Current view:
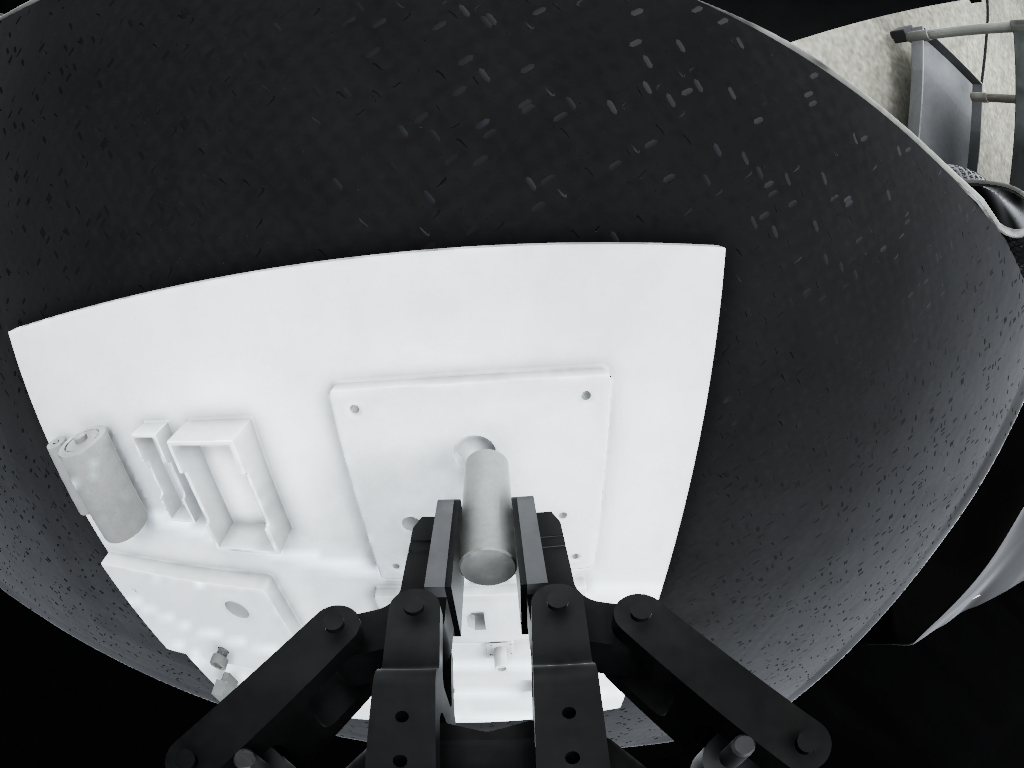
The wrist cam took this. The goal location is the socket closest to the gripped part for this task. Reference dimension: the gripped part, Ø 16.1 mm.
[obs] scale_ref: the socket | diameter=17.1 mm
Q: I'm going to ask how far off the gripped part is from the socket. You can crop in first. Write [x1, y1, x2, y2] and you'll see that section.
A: [360, 390, 590, 620]
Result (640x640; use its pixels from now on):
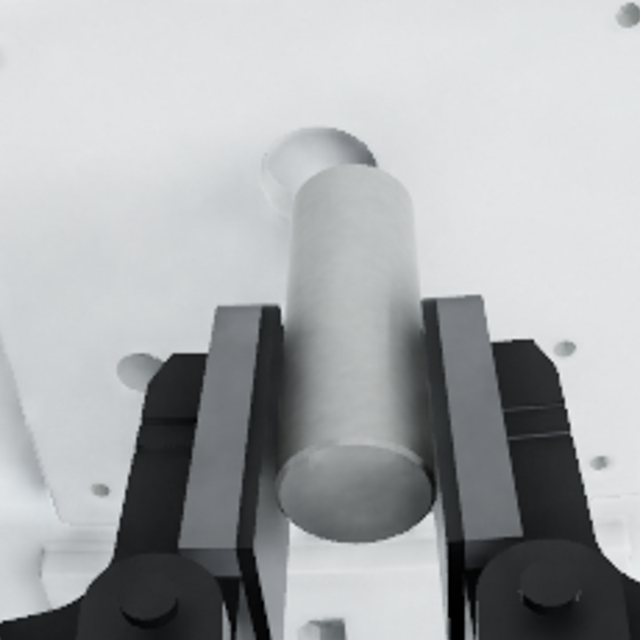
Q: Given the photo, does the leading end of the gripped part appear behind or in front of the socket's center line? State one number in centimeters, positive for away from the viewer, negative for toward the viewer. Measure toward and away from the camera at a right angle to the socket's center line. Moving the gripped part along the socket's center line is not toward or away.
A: -0.68
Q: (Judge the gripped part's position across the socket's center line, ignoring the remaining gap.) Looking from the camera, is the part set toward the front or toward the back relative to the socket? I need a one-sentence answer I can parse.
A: It is set toward the front.
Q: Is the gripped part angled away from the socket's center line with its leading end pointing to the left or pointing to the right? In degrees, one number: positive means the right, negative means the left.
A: 1
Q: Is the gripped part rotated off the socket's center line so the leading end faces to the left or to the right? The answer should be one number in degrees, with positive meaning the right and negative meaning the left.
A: 1
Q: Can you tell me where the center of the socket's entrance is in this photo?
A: (319, 177)
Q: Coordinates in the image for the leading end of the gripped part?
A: (352, 213)
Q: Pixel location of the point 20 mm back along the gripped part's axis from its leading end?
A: (353, 310)
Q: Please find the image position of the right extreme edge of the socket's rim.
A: (378, 177)
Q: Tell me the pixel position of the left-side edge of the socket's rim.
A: (260, 177)
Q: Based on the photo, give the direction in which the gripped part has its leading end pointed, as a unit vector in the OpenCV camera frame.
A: [-0.05, -0.41, 0.91]
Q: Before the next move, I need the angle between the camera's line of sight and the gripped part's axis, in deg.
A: 35
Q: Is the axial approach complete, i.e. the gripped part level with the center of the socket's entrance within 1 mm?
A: no
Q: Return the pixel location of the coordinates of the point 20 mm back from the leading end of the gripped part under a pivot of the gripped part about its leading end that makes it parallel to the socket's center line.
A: (355, 312)
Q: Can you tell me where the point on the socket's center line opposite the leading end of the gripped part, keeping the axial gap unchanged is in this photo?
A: (318, 254)
